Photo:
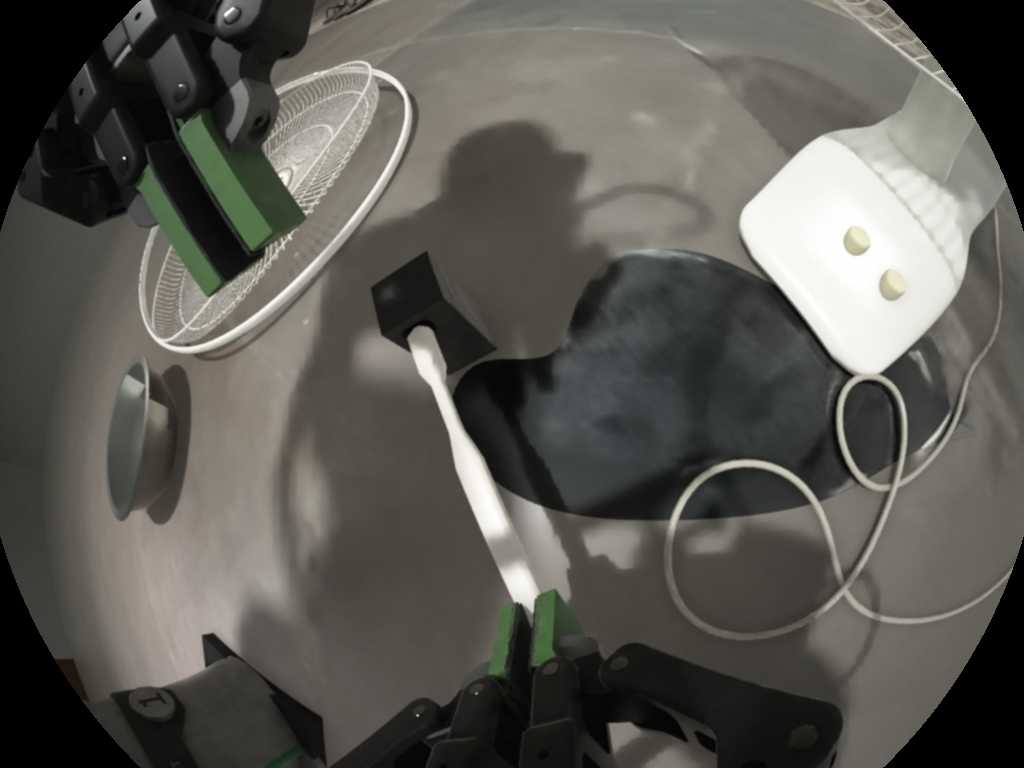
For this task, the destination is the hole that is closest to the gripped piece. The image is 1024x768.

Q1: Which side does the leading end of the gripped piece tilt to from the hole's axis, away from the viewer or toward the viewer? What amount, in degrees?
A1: 2° away

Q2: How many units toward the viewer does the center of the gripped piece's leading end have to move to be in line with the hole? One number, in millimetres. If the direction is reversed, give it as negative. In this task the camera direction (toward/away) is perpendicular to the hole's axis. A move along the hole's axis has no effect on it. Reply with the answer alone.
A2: -5.6

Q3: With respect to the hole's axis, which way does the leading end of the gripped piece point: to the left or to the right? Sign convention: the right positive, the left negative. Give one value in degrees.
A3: -2

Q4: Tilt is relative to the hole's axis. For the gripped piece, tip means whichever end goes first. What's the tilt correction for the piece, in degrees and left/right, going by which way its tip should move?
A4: 2° right

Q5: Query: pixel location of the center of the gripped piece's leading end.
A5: (418, 329)

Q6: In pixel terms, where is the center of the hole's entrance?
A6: (419, 331)

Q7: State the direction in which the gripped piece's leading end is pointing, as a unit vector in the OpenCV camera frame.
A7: [-0.40, -0.83, 0.38]

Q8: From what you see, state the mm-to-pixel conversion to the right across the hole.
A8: 2.0

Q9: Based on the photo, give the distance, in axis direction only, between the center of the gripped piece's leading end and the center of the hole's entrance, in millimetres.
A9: 2.3

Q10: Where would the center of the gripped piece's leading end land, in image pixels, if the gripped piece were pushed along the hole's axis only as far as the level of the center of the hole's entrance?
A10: (416, 325)
